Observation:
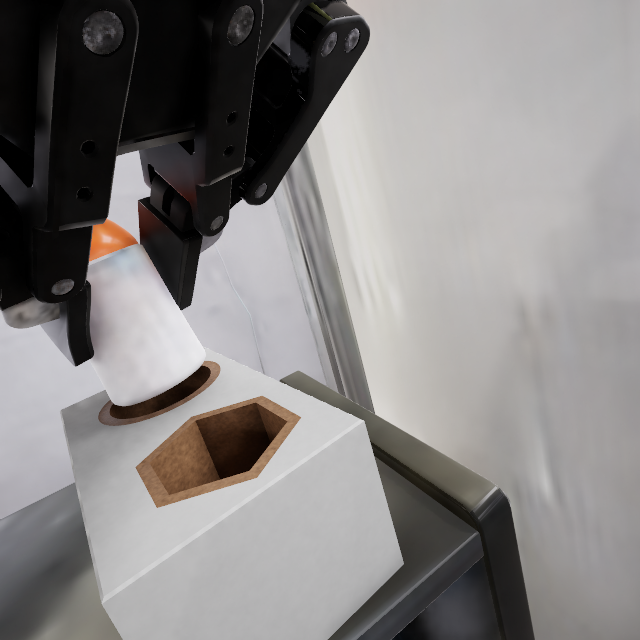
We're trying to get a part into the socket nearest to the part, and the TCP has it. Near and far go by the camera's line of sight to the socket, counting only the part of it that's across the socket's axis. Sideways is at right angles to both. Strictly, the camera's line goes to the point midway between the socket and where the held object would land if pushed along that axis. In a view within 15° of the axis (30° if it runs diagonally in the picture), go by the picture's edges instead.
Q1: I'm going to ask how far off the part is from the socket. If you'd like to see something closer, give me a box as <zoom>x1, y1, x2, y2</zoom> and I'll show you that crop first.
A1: <zoom>10, 190, 280, 460</zoom>
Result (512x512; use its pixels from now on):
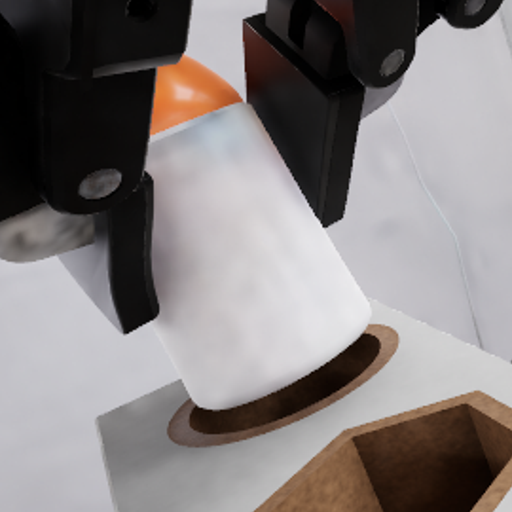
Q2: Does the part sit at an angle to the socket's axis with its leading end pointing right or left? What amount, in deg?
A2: right, 6°
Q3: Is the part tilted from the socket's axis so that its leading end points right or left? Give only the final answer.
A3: right
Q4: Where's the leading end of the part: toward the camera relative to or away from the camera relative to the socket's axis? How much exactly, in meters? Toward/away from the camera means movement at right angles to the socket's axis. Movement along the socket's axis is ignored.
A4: away, 0.0003 m
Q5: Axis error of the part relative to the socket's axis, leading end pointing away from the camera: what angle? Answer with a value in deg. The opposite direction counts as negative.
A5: -4
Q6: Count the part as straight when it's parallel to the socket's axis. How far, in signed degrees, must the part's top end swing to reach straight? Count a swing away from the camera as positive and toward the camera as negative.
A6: -4°
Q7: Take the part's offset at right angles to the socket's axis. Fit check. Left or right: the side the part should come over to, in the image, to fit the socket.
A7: Left
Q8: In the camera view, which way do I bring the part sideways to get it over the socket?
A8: To the left
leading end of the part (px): (290, 360)
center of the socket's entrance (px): (287, 378)
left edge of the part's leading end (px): (200, 408)
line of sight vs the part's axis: 76°
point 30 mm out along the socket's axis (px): (223, 233)
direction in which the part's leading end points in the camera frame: [0.38, 0.88, 0.28]
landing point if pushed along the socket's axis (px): (296, 373)
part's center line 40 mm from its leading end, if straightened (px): (203, 160)
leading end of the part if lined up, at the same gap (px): (281, 364)
